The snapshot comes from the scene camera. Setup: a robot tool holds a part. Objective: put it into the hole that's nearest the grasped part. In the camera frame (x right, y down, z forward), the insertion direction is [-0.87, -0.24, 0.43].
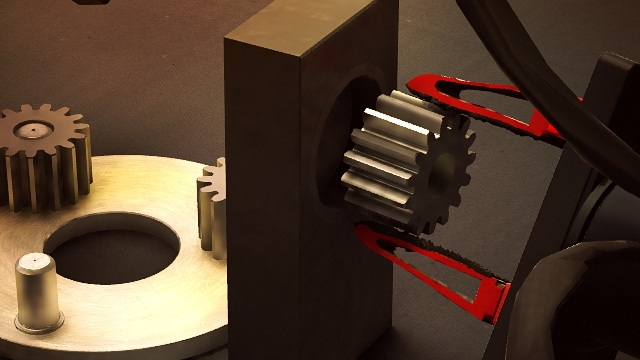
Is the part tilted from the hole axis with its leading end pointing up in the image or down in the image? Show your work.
Leading end at [377, 151]
20 mm back along its center line: [427, 170]
If it were straight, that would be at [431, 166]
The difference has a component of 4.8 px down in the image
At about 3.07 px/mm, that's 4.8 / 3.07 = 1.6 mm
Its rear end leans asin(1.6 / 20) = 5° that way, so its leading end points up in the image
So: up
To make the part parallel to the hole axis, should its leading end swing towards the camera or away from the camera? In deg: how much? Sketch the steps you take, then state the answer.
If it were straight, the part would be seen about 65° from end-on
It's seen about 61° from end-on
Its rear end leans 65 - 61 = 4° towards the camera, so its leading end points away from the camera
So: towards, 4°
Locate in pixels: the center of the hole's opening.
[350, 143]
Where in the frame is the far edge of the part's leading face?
[407, 159]
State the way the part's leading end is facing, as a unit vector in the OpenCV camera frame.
[-0.81, -0.31, 0.50]
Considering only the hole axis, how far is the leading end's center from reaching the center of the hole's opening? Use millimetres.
10.5 mm
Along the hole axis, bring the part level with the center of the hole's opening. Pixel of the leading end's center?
[349, 143]
